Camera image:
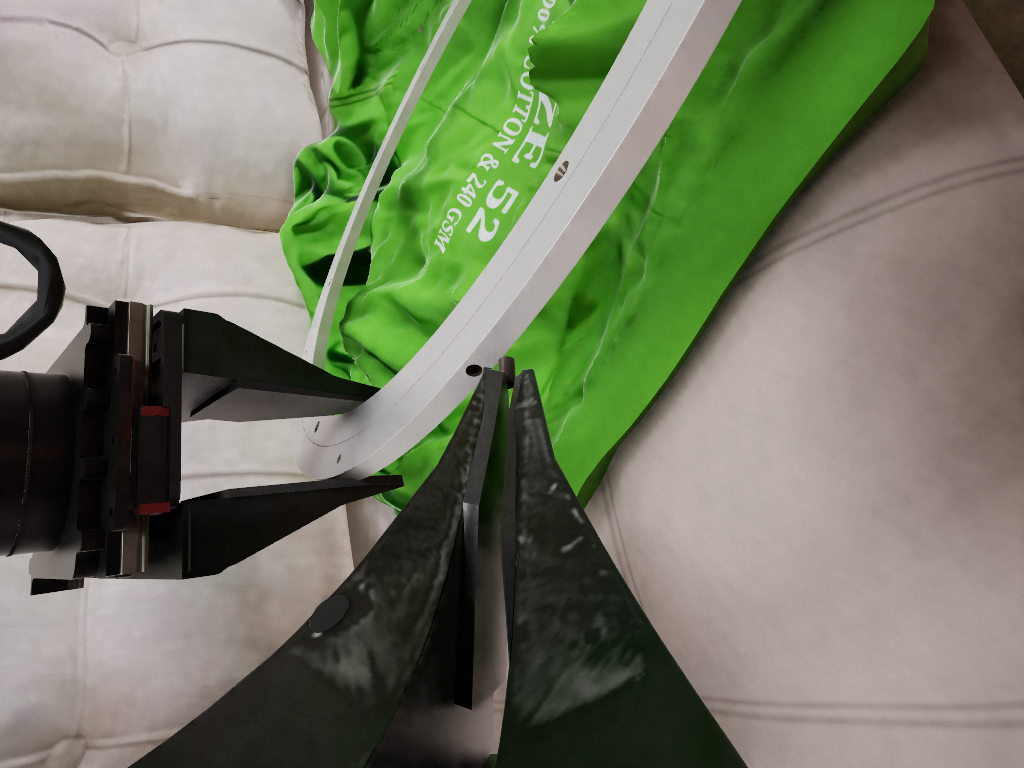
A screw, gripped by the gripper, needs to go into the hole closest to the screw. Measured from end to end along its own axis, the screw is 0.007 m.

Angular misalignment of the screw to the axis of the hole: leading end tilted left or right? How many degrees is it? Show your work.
Leading end at (506, 361)
10 mm back along its center line: (508, 395)
If it were straight, that would be at (509, 389)
The difference has a component of 0.8 px left
At about 4.15 px/mm, that's 0.8 / 4.15 = 0.2 mm
Its back end leans asin(0.2 / 10) = 1° that way, so its leading end points right
=> 1° right
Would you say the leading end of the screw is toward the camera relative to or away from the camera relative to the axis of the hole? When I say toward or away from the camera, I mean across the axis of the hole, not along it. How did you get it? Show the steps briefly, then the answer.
Leading end at (506, 361), hole at (474, 370)
Gap along the axis ≈ 4.0 mm
Pushed straight in, it lands at (505, 350)
Its miss has a component of 18.0 px toward the camera
Scale that way ≈ 2.82 px/mm
Offset = 18.0 / 2.82 = 6.4 mm
=> toward
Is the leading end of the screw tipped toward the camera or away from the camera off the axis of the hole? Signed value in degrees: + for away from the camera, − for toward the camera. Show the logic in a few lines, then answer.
If it were straight, the screw would be seen about 43° from end-on
It's seen about 56° from end-on
Its back end leans 56 - 43 = 13° away from the camera, so its leading end points toward the camera
=> -13
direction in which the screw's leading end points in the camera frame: [-0.06, -0.85, 0.53]
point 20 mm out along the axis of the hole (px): (476, 428)
